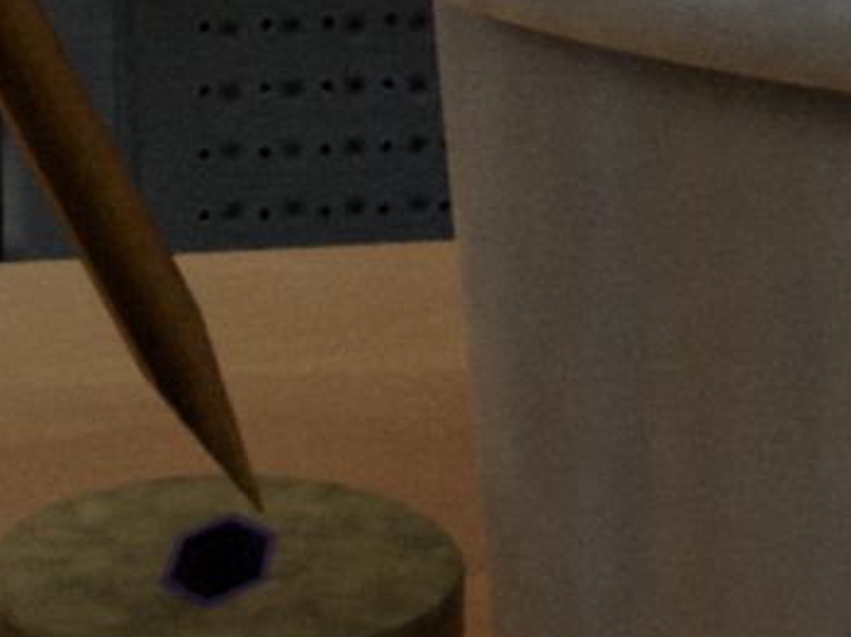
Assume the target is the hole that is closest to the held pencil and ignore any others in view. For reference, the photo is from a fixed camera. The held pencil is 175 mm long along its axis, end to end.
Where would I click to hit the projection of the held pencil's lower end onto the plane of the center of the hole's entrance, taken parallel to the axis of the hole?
[262, 555]
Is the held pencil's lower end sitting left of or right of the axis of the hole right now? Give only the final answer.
Right
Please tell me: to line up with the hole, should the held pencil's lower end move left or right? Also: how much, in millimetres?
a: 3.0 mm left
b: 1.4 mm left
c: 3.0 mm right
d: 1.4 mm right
a
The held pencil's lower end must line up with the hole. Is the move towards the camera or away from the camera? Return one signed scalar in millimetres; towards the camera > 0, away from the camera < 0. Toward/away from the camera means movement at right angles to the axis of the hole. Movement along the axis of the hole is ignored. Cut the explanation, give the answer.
0.5
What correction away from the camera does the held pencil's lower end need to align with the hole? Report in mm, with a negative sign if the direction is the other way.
-0.5
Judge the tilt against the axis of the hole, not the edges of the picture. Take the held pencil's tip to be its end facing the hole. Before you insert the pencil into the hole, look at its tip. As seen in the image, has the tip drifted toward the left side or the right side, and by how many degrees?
The right side, 23 degrees
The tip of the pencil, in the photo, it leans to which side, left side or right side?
right
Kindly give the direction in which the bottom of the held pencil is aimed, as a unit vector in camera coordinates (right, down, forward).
[0.45, 0.76, 0.47]
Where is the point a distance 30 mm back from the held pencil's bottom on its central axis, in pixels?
[79, 167]
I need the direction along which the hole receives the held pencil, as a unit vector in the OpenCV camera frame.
[0.05, 0.92, 0.38]
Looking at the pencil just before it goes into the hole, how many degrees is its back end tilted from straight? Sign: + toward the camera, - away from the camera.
+11°
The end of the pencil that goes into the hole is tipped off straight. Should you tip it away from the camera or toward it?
toward
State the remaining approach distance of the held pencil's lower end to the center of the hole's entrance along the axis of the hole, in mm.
3.5 mm
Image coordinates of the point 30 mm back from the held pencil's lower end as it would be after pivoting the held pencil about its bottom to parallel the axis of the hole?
[257, 99]
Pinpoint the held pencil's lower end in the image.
[262, 510]
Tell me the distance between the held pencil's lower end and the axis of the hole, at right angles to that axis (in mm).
3.1 mm
